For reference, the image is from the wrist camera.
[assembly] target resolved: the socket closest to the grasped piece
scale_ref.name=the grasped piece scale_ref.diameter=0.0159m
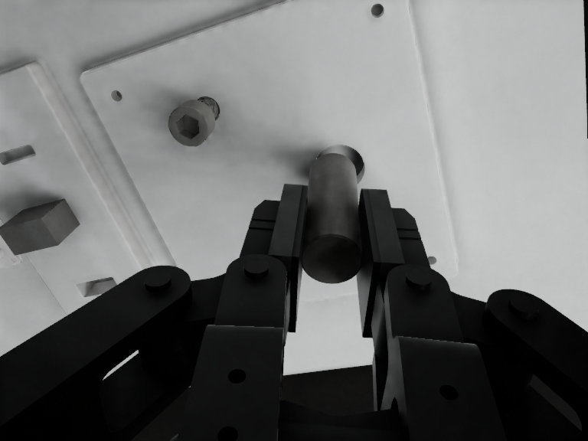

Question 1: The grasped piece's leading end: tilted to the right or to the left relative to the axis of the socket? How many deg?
left, 3°

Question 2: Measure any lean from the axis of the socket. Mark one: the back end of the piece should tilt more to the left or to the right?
left

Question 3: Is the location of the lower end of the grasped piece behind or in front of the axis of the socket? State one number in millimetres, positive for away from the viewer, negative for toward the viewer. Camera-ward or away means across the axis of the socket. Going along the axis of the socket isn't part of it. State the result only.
1

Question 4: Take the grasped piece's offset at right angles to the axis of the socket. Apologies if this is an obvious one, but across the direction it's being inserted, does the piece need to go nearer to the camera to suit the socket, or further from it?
nearer

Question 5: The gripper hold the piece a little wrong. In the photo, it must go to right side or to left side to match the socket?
Right side

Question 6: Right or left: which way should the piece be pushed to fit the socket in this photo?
It should be pushed to the right.

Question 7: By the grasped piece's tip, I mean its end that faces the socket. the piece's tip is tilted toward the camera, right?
yes

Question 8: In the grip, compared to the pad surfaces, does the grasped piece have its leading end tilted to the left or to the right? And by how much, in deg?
0°

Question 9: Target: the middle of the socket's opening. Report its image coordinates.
(339, 168)

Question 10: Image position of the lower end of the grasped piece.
(332, 173)

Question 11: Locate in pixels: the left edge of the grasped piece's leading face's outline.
(309, 171)

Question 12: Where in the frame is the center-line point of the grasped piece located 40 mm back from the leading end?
(331, 240)

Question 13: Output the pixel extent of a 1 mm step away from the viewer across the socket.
2.6

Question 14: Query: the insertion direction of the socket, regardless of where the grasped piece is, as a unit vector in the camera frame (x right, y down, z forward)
[0.13, -0.50, 0.86]

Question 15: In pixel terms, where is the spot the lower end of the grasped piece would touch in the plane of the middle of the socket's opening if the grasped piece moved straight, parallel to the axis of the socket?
(333, 170)

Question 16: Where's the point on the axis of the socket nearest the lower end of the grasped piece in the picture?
(338, 172)

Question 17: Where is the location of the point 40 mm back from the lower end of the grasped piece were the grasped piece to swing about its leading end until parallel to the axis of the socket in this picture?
(323, 234)
